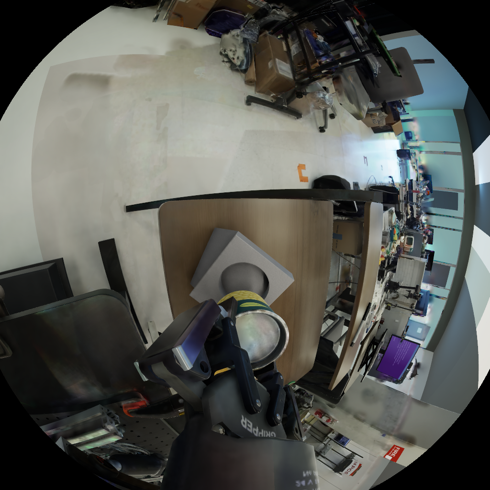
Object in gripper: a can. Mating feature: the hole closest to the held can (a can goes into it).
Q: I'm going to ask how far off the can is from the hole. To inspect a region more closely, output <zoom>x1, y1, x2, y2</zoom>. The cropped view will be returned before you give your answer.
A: <zoom>190, 220, 340, 370</zoom>
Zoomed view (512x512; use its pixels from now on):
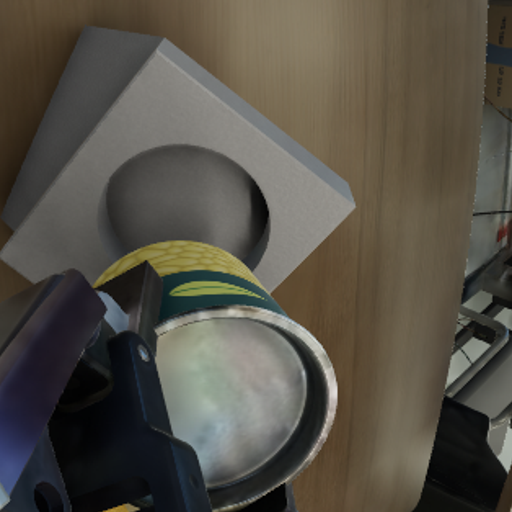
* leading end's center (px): (174, 330)
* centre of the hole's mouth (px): (182, 226)
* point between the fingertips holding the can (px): (190, 358)
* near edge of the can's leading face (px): (187, 240)
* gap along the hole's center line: 37.2 mm
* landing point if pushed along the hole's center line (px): (185, 272)

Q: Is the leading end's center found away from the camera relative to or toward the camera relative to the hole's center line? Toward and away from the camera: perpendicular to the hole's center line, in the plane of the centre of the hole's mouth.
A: away

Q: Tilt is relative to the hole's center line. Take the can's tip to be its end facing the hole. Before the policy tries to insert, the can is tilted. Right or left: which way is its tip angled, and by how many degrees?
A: Left, 15 degrees

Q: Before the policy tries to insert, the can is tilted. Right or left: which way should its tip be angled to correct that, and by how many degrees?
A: Right, 15 degrees

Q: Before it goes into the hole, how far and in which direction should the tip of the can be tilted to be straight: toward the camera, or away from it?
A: 13° toward the camera

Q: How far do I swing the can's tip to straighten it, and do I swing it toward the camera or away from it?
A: 13°, toward the camera
